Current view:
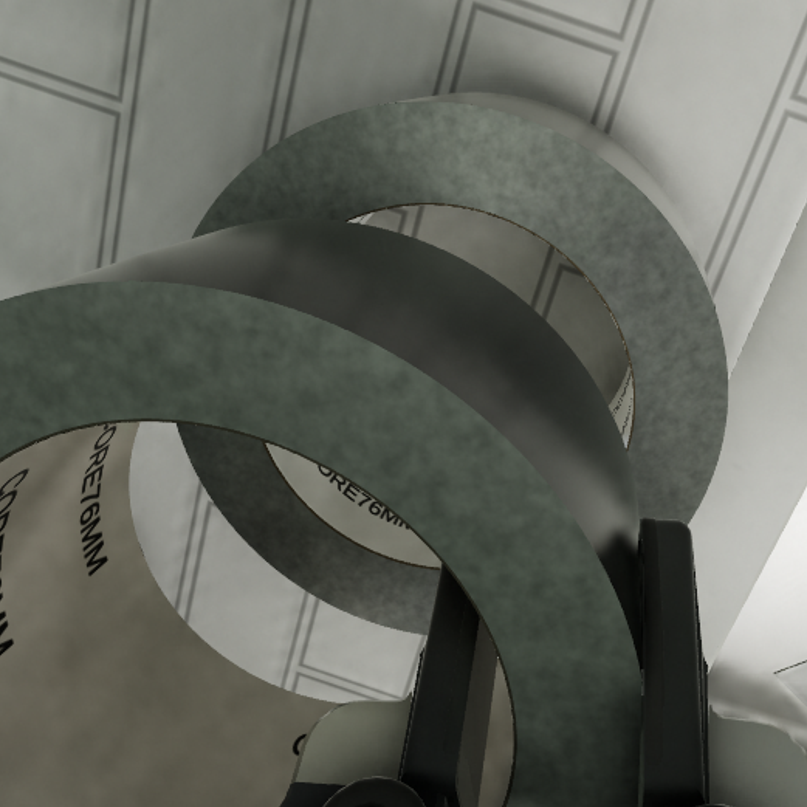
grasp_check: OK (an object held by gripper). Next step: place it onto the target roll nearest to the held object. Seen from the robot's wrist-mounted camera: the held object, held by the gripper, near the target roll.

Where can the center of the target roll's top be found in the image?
(437, 400)
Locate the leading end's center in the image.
(336, 525)
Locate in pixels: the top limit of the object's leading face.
(312, 217)
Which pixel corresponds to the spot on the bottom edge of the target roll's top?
(447, 639)
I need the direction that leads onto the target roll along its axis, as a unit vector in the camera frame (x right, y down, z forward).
[0.11, -0.34, 0.93]
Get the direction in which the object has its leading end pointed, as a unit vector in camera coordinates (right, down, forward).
[0.11, -0.31, 0.94]
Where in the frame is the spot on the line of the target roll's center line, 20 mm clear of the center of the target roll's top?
(412, 442)
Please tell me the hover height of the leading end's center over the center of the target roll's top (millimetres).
24.7 mm
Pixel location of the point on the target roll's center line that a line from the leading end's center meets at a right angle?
(406, 454)
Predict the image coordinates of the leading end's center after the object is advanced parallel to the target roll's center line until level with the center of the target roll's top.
(375, 464)
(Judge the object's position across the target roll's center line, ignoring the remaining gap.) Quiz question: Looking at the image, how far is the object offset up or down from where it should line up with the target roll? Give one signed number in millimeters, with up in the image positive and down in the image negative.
-14.7 mm
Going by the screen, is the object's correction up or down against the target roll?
The correction is up on the screen.
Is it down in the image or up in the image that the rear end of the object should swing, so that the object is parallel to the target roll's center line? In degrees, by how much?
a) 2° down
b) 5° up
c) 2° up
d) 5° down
a
